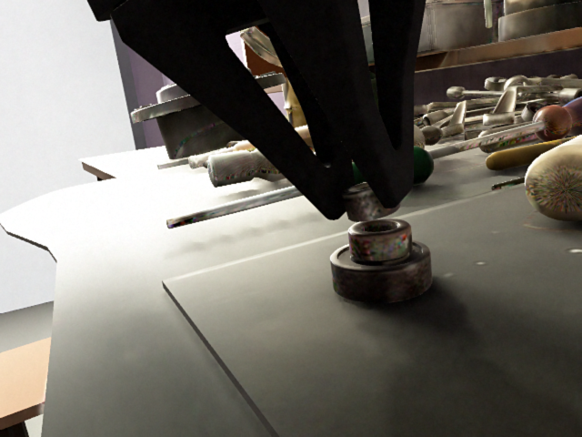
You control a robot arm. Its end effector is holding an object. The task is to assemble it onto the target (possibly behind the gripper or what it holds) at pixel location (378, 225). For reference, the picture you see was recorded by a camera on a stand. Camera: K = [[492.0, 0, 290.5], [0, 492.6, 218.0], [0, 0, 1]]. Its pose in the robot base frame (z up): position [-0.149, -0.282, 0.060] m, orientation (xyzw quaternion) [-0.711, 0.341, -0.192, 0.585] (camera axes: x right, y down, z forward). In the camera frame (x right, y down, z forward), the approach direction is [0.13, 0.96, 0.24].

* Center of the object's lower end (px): [374, 214]
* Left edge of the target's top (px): [347, 228]
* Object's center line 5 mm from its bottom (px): [370, 198]
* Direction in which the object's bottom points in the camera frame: [0.28, 0.95, 0.17]
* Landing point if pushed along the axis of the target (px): [375, 227]
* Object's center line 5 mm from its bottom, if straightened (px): [373, 197]
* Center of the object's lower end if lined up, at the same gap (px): [377, 212]
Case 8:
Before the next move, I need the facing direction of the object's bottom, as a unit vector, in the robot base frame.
[0.06, -0.15, -0.99]
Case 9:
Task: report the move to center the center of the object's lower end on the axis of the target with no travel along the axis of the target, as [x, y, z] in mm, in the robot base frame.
[1.9, 0.3, 0.0]
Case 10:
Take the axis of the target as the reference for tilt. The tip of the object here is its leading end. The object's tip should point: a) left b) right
a
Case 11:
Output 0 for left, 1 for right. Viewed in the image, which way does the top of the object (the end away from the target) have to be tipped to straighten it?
1
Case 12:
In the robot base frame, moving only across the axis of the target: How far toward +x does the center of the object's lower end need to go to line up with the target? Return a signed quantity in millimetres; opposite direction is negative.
1.9
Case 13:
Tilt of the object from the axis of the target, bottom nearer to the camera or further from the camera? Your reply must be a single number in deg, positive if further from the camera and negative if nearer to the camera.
-2
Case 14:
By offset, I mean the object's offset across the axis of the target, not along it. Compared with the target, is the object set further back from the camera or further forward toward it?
Further forward
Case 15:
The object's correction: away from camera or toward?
Away from the camera.
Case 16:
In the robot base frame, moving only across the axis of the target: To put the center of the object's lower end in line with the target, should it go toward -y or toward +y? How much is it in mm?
+y, 0.3 mm
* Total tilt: 10°
